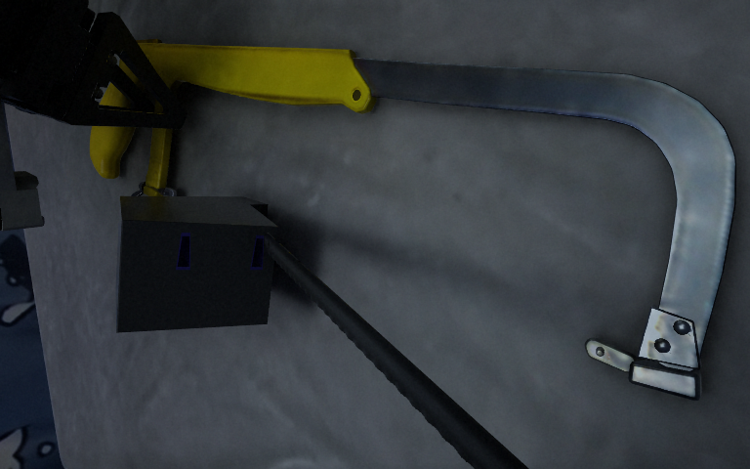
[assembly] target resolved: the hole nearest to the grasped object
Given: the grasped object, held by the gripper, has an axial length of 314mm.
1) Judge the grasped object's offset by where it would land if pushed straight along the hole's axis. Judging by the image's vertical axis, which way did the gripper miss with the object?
Up
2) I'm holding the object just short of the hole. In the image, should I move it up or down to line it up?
down
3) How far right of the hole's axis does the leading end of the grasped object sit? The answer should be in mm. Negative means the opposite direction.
3
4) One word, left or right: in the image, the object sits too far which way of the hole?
right
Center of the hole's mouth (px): [259, 252]
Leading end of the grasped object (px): [265, 240]
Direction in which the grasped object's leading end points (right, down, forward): [-0.46, -0.25, 0.85]
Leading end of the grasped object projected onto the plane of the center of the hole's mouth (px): [263, 238]
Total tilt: 1 deg
